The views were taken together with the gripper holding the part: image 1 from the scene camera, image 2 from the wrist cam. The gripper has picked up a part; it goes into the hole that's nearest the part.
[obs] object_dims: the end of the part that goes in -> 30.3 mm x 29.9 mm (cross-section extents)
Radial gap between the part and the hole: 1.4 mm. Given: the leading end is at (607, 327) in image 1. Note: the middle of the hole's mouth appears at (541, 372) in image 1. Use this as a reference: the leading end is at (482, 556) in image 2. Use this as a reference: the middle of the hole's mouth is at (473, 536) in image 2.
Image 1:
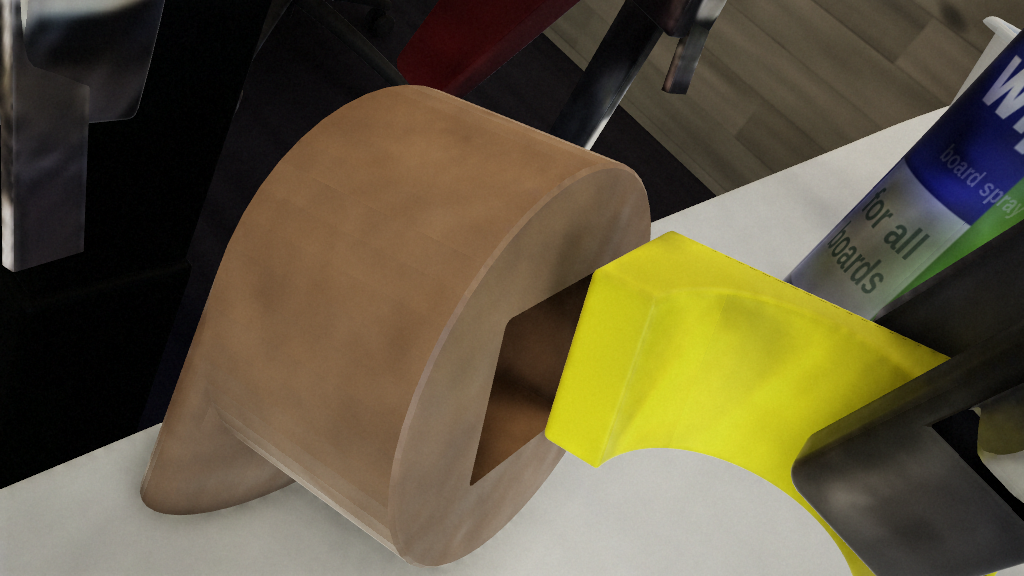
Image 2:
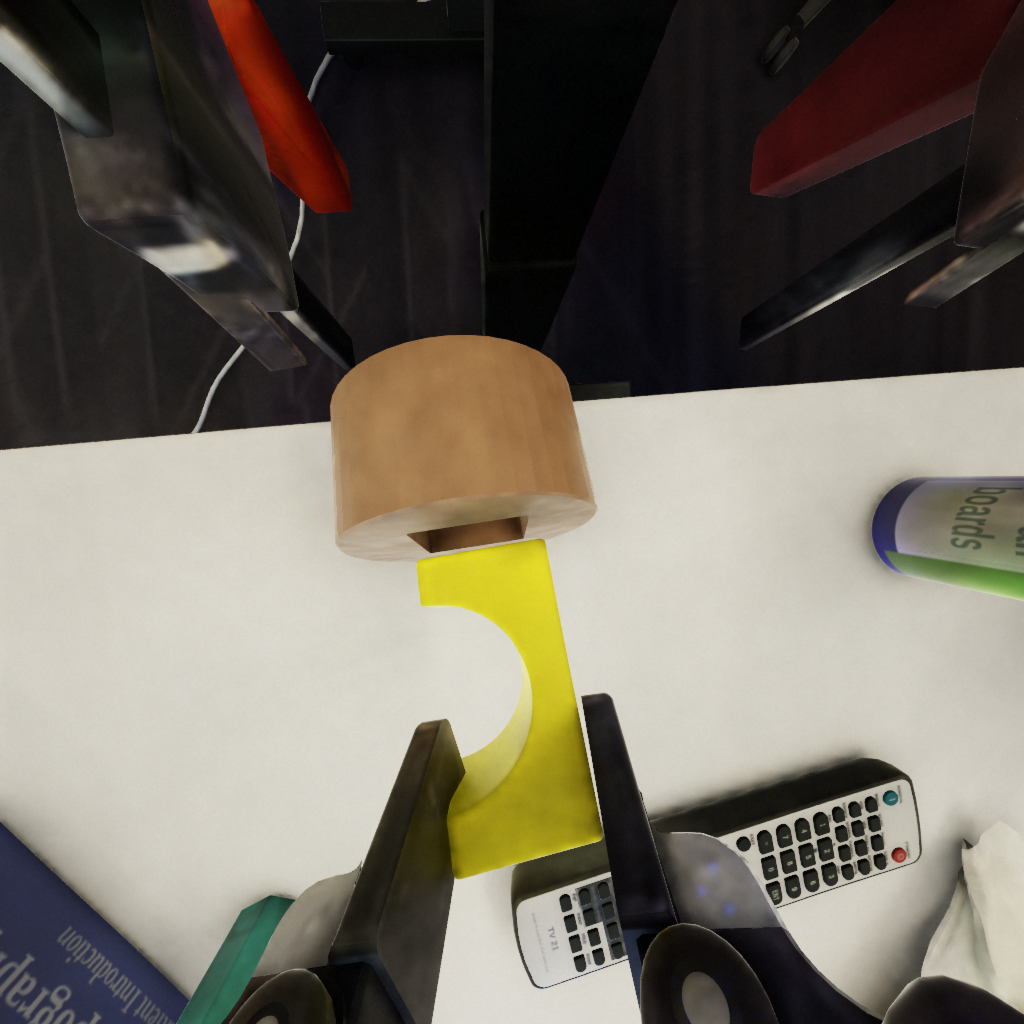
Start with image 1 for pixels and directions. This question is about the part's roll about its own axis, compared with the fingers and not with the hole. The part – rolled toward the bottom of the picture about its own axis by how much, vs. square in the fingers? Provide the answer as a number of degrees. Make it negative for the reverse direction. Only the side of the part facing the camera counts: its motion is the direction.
-12.7
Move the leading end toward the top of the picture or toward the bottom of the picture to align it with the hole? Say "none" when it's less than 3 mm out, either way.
Down
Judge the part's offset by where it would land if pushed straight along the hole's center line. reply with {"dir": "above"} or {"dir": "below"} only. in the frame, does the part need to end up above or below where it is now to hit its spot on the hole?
{"dir": "below"}
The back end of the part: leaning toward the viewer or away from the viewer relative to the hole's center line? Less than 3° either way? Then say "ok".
ok
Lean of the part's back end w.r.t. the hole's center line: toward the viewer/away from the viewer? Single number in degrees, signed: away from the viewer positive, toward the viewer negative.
1.2
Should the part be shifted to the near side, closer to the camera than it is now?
No
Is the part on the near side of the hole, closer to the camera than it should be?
Yes
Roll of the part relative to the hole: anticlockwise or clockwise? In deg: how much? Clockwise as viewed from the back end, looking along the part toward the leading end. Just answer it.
2.6° clockwise
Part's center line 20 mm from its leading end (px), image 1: (720, 384)
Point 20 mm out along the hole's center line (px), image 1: (643, 428)
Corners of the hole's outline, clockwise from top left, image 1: (506, 320), (610, 262), (567, 411), (467, 490)
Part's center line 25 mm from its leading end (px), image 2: (498, 655)
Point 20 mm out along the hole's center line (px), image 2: (482, 603)
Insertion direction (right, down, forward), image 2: [-0.16, -0.95, 0.26]
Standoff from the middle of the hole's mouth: 8.4 mm
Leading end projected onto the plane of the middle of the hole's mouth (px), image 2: (477, 526)
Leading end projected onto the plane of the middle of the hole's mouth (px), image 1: (564, 306)
